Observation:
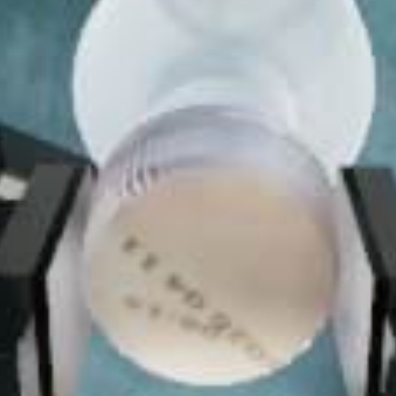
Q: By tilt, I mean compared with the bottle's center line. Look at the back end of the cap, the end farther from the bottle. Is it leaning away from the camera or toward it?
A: Away

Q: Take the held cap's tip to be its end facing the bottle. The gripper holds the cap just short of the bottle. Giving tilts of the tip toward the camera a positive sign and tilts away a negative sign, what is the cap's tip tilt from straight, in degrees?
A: +3°
